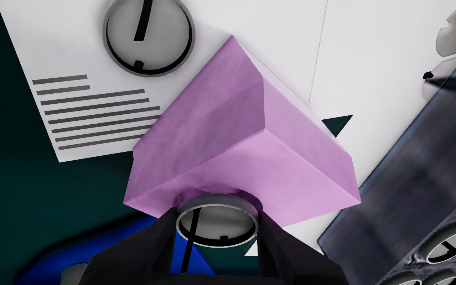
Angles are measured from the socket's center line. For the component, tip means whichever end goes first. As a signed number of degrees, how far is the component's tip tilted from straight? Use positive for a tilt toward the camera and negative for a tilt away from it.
-7°
